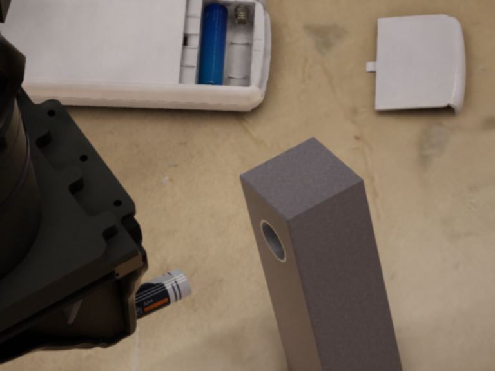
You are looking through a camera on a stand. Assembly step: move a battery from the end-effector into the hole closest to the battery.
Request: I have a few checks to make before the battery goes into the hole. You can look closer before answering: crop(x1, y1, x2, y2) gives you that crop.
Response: crop(100, 170, 300, 370)
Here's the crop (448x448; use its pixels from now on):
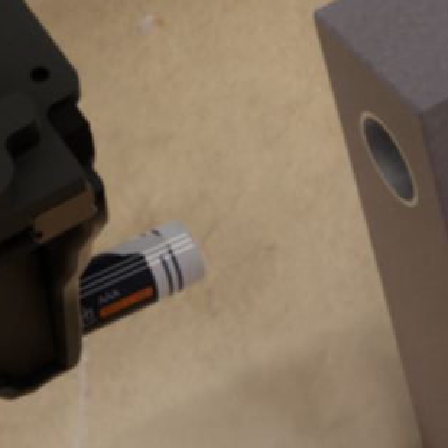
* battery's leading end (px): (190, 249)
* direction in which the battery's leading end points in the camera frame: [0.85, -0.38, 0.35]
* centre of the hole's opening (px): (388, 159)
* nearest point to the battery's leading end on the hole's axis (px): (207, 256)
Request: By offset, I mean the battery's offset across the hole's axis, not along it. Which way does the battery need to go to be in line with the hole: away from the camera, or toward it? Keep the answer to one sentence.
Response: It needs to go toward the camera.
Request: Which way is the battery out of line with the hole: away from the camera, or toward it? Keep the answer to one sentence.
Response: It is out of line away from the camera.
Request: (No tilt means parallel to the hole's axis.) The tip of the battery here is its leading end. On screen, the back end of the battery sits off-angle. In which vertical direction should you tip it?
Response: Down
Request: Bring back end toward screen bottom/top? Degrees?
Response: Toward screen bottom, 3°
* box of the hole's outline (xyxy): [363, 116, 414, 201]
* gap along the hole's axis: 32 mm
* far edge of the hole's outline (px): (376, 165)
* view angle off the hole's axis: 73 degrees
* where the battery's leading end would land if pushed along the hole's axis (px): (370, 153)
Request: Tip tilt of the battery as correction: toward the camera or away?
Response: As correction, the tip should be tilted 4° toward the camera.
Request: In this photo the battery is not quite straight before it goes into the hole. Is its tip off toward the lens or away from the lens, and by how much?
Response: Away from the lens, 4°
